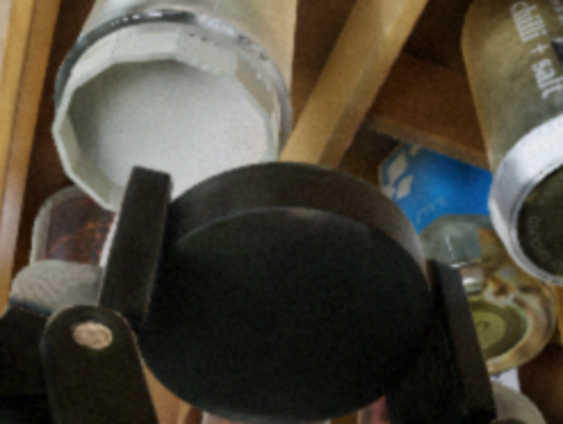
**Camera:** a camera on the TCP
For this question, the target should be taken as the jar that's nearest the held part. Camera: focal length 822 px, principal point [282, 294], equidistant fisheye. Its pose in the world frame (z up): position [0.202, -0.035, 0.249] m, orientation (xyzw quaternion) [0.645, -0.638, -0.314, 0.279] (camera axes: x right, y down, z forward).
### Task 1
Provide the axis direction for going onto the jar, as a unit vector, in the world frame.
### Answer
[0.00, 0.00, -1.00]
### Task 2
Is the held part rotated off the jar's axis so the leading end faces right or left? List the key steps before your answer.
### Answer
Leading end at [281, 283]
10 mm back along its center line: [283, 323]
If it were straight, that would be at [278, 328]
The difference has a component of 3.0 px right
At about 6.03 px/mm, that's 3.0 / 6.03 = 0.5 mm
Its rear end leans asin(0.5 / 10) = 3° that way, so its leading end points left
So: left
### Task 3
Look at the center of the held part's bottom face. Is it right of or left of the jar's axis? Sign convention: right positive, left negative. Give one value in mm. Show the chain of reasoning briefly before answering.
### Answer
Leading end at [281, 283], jar at [163, 147]
Gap along the axis ≈ 27.0 mm
Pushed straight on, it lands at [288, 179]
Its miss has a component of 129.0 px right
Scale that way ≈ 5.16 px/mm
Offset = 129.0 / 5.16 = 25.0 mm
So: 25.0
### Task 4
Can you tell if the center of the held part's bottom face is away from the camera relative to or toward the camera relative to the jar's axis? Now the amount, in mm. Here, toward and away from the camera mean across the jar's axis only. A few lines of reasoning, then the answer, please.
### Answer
Leading end at [281, 283], jar at [163, 147]
Gap along the axis ≈ 27.0 mm
Pushed straight on, it lands at [288, 179]
Its miss has a component of 14.1 px away from the camera
Scale that way ≈ 3.88 px/mm
Offset = 14.1 / 3.88 = 3.6 mm
So: away, 3.6 mm
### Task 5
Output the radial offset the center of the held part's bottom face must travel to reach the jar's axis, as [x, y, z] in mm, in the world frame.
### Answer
[7.8, 24.0, 0.0]
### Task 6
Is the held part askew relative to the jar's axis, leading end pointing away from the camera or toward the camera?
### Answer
away
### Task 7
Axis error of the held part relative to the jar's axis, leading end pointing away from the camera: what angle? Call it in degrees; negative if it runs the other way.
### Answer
8
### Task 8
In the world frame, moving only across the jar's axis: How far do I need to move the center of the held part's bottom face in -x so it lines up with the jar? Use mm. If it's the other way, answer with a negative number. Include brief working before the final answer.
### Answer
Move right ≈ -25.0 mm, along [-0.17, -0.99, 0.00]
Move away from the camera ≈ -3.6 mm, along [-0.99, 0.17, 0.00]
x: -25.0 × -0.17 + -3.6 × -0.99 = 7.8 mm
So: -7.8
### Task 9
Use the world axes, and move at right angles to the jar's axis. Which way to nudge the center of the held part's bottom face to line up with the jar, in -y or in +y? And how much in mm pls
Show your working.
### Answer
Move right ≈ -25.0 mm, along [-0.17, -0.99, 0.00]
Move away from the camera ≈ -3.6 mm, along [-0.99, 0.17, 0.00]
y: -25.0 × -0.99 + -3.6 × 0.17 = 24.1 mm
So: +y, 24.1 mm
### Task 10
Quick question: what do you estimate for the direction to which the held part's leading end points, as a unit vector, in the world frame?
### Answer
[-0.14, 0.07, -0.99]
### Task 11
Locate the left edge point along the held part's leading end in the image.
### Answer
[137, 267]
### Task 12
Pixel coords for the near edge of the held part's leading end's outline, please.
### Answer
[307, 161]
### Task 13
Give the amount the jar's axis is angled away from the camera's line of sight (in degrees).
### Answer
41°
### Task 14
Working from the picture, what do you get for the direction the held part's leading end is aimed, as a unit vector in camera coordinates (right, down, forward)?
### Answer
[-0.02, -0.67, 0.75]
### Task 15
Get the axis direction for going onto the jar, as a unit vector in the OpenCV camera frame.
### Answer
[0.05, -0.76, 0.65]
